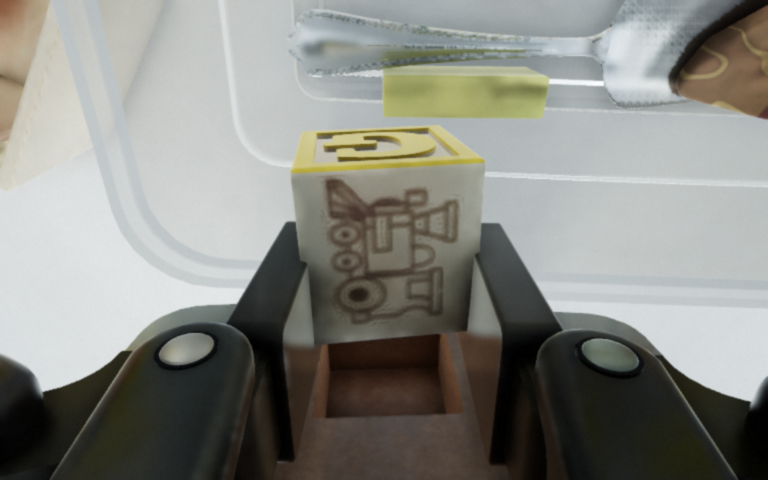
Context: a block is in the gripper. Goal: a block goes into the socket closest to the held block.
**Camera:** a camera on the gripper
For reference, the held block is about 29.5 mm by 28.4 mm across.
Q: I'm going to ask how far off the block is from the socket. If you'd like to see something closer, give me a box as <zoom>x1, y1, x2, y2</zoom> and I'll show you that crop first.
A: <zoom>130, 30, 560, 460</zoom>
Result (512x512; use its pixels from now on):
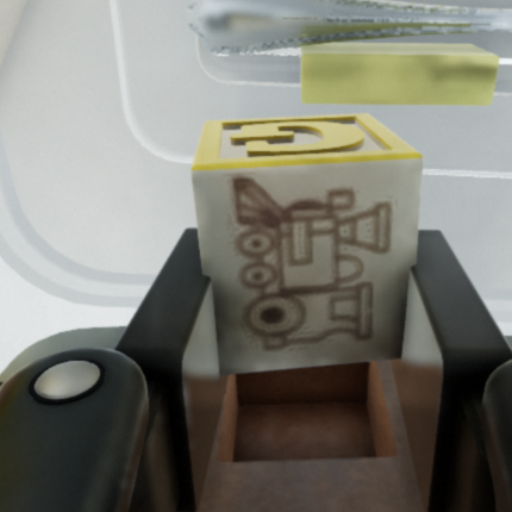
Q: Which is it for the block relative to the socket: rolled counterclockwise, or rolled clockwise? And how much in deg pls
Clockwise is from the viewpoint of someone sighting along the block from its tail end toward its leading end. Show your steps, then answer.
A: Across its leading end, its midline runs from [217, 322] to [384, 308]
Matched to the socket, that would run from [217, 318] to [386, 312]
So it's rolled about 5° counterclockwise
So: counterclockwise, 5°
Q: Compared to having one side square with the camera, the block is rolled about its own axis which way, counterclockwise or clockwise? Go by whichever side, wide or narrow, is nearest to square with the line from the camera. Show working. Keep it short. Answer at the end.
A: Across its leading end, its midline runs from [217, 322] to [384, 308]
Square to the camera, that would run from [218, 317] to [386, 312]
So it's rolled about 6° counterclockwise
So: counterclockwise
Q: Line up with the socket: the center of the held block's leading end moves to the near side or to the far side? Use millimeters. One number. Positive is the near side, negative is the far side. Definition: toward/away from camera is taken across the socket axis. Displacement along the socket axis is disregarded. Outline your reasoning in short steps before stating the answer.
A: Leading end at [302, 315], socket at [304, 391]
Gap along the axis ≈ 17.8 mm
Pushed straight in, it lands at [303, 393]
Its miss has a component of 2.0 px to the near side
Scale that way ≈ 3.9 px/mm
Offset = 2.0 / 3.9 = 0.5 mm
So: -0.5
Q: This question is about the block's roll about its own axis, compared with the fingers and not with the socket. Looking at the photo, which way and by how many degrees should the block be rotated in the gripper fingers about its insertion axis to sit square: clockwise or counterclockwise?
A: clockwise, 7°
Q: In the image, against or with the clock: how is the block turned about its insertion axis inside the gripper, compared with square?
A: against the clock
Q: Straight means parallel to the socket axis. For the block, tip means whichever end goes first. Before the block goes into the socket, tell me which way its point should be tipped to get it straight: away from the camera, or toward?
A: Away
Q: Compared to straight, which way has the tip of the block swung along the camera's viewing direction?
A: Toward the camera
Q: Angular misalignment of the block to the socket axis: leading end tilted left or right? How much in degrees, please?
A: right, 1°
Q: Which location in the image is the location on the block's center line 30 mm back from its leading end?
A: [297, 137]
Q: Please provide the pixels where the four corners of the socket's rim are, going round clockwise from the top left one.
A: [232, 341], [370, 338], [398, 456], [216, 462]
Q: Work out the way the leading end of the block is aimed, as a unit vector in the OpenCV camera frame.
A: [0.02, 0.91, 0.42]
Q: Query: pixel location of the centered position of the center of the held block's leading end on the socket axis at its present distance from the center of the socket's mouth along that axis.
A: [303, 313]
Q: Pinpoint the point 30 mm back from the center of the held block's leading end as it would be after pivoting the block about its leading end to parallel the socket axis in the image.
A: [300, 141]
